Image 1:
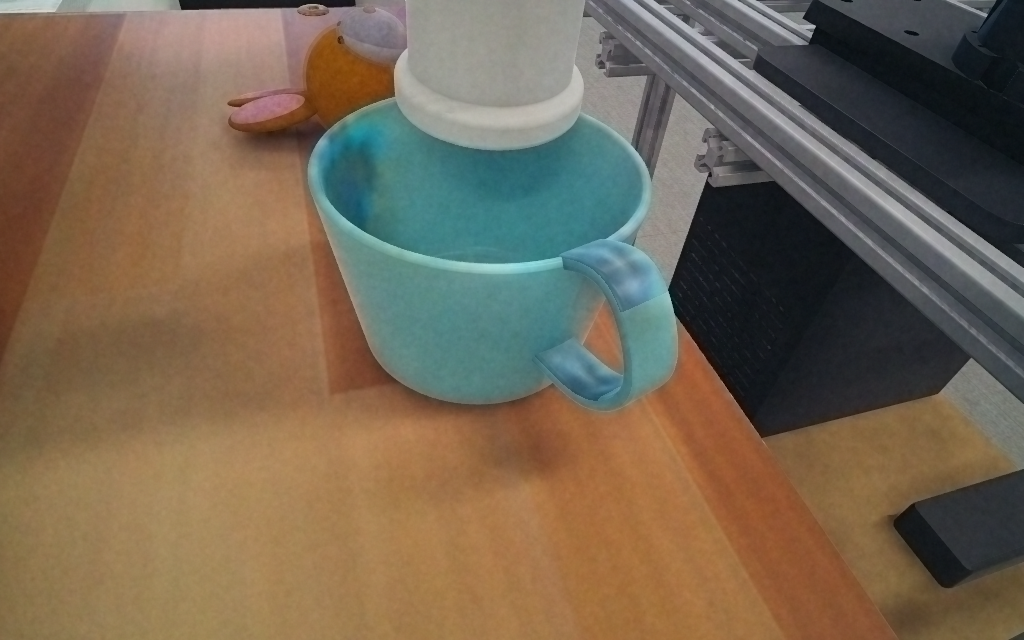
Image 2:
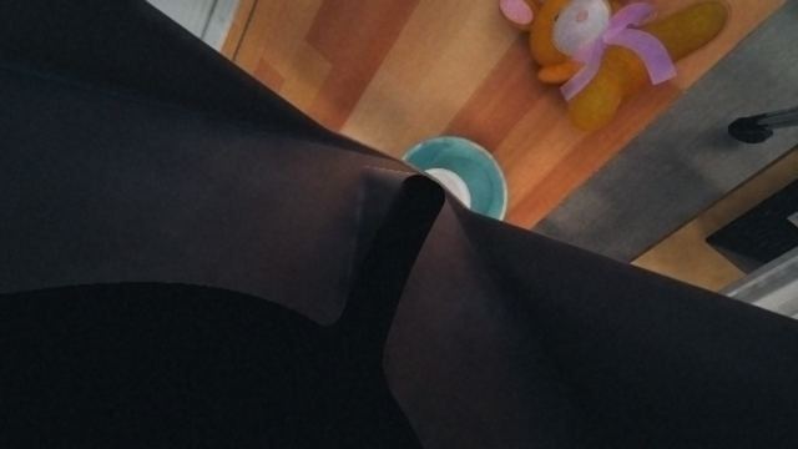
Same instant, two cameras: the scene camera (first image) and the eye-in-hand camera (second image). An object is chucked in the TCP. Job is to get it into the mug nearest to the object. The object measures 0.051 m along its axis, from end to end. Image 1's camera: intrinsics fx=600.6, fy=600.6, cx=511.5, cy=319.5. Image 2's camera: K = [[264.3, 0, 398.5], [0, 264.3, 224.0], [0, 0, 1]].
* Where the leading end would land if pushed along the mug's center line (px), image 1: (485, 161)
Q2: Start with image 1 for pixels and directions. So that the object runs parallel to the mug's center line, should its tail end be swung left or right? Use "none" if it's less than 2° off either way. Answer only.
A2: none
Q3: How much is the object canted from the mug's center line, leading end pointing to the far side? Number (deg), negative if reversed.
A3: 5
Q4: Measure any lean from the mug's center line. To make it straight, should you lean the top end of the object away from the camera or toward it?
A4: away
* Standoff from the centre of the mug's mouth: 10.9 mm
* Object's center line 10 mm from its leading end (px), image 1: (492, 37)
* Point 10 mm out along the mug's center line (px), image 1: (486, 105)
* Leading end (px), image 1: (488, 100)
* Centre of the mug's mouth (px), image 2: (442, 198)
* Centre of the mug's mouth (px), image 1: (483, 160)
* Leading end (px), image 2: (437, 201)
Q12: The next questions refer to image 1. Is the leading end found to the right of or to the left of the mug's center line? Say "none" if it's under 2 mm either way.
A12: none
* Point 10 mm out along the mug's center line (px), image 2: (438, 200)
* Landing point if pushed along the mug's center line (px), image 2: (443, 199)
